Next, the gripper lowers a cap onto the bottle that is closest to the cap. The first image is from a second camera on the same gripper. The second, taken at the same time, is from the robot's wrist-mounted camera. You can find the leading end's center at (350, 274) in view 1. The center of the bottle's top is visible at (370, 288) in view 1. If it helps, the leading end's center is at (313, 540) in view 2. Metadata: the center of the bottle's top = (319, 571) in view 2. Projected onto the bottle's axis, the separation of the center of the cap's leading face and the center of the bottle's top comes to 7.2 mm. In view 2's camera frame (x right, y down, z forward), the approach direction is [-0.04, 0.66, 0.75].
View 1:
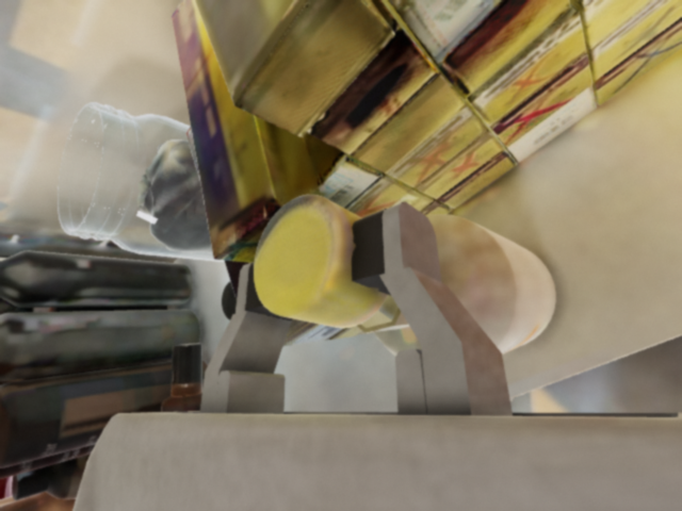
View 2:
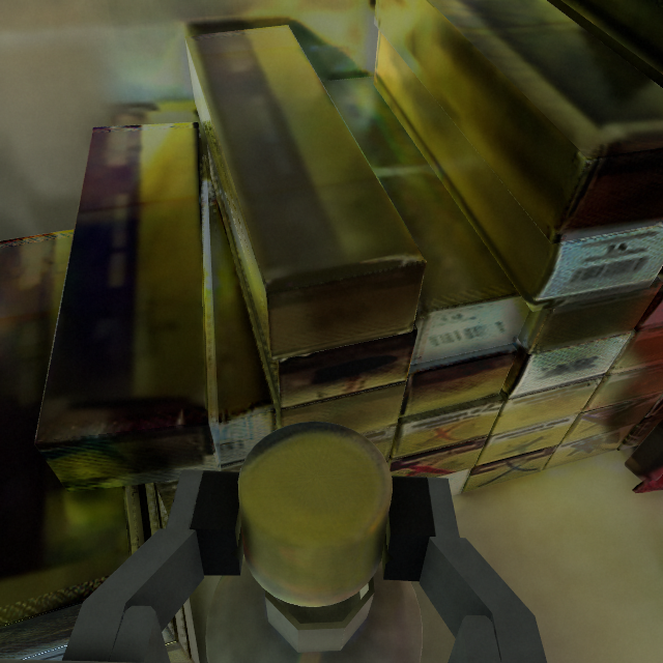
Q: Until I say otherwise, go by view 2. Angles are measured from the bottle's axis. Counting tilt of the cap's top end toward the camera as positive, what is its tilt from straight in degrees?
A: -10.5°
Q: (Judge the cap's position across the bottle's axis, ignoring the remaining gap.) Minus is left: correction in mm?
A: 1.9 mm
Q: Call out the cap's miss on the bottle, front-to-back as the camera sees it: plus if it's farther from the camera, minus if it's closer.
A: +4.8 mm
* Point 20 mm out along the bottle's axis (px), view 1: (329, 286)
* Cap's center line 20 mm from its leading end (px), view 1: (304, 256)
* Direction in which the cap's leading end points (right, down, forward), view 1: [0.64, 0.27, 0.72]
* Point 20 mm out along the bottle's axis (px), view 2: (321, 539)
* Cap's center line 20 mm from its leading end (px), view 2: (315, 489)
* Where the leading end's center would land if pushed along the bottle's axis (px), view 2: (312, 551)
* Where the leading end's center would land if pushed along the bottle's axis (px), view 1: (363, 275)
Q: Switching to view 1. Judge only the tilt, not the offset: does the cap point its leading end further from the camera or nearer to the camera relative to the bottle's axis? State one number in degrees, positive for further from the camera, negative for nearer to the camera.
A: -3.3
